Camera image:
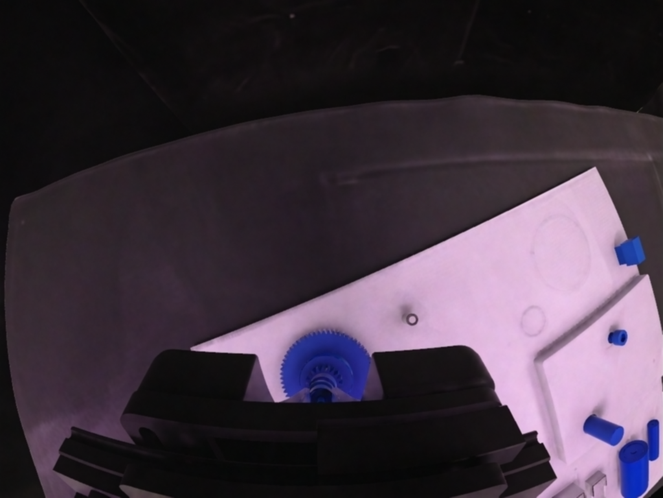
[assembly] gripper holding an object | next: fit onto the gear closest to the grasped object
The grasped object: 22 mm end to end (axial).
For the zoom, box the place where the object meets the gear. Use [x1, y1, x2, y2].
[270, 340, 370, 440]
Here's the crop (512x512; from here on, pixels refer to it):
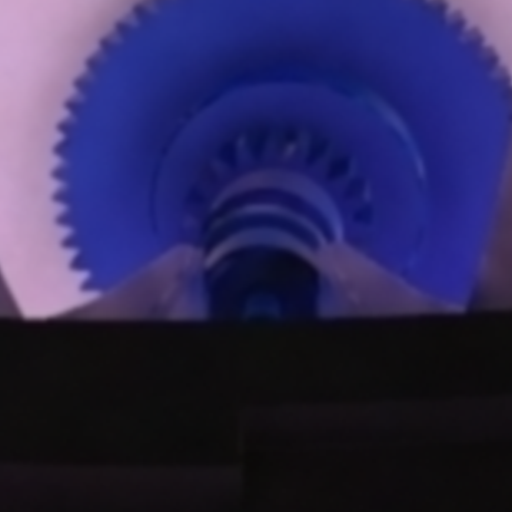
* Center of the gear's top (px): (267, 255)
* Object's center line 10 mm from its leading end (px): (262, 294)
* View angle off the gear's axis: 16°
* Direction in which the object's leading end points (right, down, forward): [-0.02, 0.16, 0.99]
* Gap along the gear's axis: 1.4 mm
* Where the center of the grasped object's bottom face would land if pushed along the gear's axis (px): (264, 263)
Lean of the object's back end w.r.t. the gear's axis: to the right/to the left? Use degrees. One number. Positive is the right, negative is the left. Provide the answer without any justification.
5
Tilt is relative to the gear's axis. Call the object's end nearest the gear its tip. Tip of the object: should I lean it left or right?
Right.
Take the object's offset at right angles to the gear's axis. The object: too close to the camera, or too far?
Too far
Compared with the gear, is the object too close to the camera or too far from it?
Too far
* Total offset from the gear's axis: 0.9 mm
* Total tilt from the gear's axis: 5°
